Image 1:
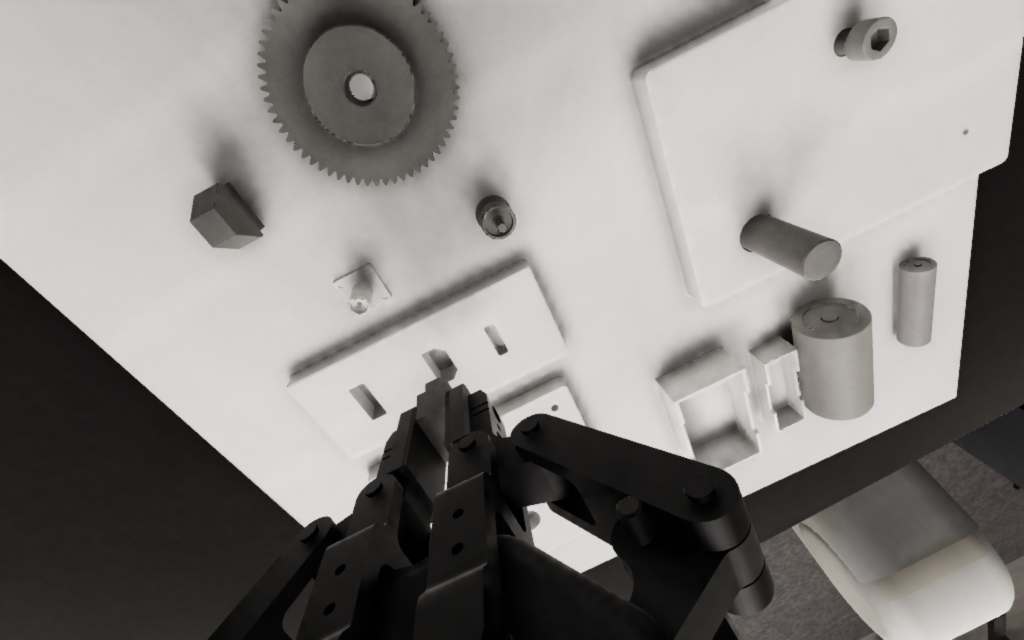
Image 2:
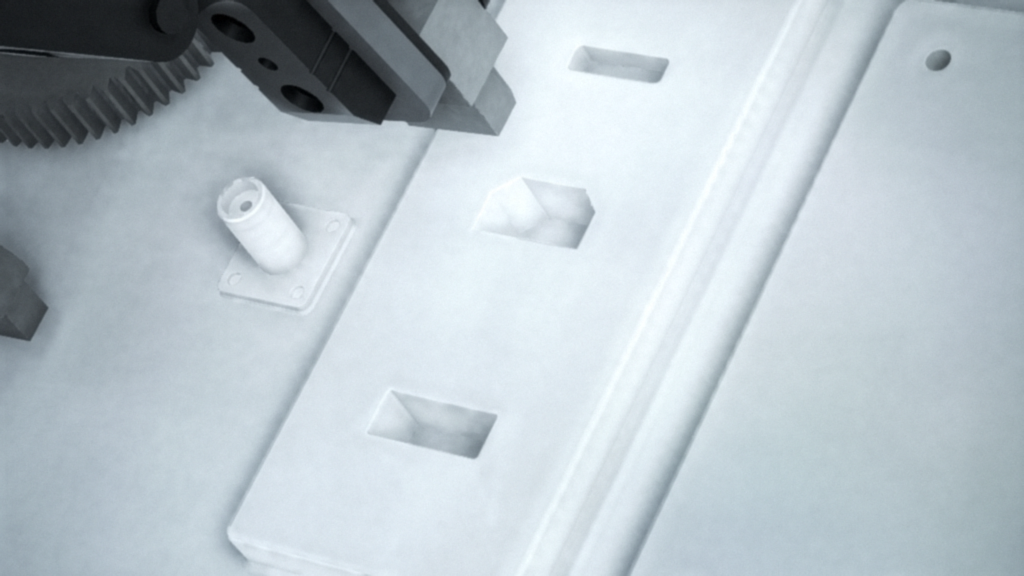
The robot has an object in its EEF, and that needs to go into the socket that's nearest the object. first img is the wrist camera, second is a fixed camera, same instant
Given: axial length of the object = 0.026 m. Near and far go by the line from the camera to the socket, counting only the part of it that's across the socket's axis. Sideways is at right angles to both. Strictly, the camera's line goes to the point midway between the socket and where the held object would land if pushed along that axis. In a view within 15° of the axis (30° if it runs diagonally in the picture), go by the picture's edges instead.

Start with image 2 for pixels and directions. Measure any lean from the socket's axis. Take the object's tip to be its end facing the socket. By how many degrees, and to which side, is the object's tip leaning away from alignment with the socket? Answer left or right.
3 degrees, right
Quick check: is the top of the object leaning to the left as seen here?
Yes.
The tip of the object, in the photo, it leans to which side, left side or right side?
right
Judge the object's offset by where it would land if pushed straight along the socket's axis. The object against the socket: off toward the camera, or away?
away
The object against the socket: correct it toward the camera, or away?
toward the camera
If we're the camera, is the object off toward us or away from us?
away from us
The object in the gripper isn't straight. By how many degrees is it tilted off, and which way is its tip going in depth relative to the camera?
4°, tip toward the camera
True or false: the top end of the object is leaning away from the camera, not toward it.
True
